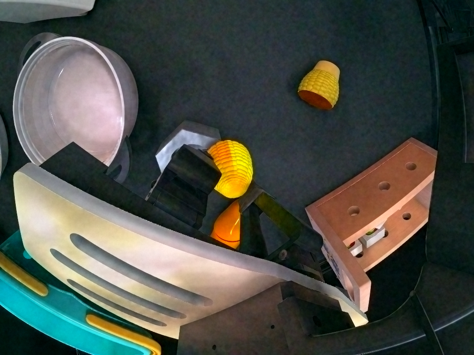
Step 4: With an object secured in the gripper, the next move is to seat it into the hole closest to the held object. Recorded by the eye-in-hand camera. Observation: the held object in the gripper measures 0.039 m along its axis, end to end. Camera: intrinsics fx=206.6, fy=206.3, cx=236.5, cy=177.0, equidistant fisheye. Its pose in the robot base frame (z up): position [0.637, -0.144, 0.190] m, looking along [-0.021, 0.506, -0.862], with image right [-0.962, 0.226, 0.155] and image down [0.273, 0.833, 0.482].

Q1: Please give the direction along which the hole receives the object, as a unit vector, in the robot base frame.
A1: [0.00, 0.00, -1.00]
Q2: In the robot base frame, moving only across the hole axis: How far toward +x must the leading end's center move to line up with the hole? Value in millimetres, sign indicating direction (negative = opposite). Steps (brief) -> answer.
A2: Move to the right ≈ -29.0 mm, along [-0.98, 0.21, 0.00]
Move further from the camera ≈ 4.9 mm, along [0.21, 0.98, 0.00]
x: -29.0 × -0.98 + 4.9 × 0.21 = 29.4 mm
So: 29.4
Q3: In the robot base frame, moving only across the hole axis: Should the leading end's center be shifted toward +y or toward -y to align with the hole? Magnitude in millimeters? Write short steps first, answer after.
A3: Move to the right ≈ -29.0 mm, along [-0.98, 0.21, 0.00]
Move further from the camera ≈ 4.9 mm, along [0.21, 0.98, 0.00]
y: -29.0 × 0.21 + 4.9 × 0.98 = -1.3 mm
So: -y, 1.3 mm
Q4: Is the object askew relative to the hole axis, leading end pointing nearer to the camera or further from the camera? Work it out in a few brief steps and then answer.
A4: If it were straight, the object would be seen about 25° from end-on
It's seen about 35° from end-on
Its back end leans 35 - 25 = 10° further from the camera, so its leading end points nearer to the camera
So: nearer
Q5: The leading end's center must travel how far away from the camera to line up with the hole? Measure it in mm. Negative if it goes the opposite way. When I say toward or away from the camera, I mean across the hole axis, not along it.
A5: 4.9
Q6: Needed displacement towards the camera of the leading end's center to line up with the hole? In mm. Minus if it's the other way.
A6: -4.9
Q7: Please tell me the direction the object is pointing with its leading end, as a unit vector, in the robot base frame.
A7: [-0.02, -0.19, -0.98]
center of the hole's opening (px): (192, 165)
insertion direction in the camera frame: [-0.16, -0.48, 0.86]
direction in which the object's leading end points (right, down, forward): [-0.18, -0.63, 0.75]
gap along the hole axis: 3.4 mm
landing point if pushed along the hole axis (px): (226, 156)
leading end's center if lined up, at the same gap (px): (192, 167)
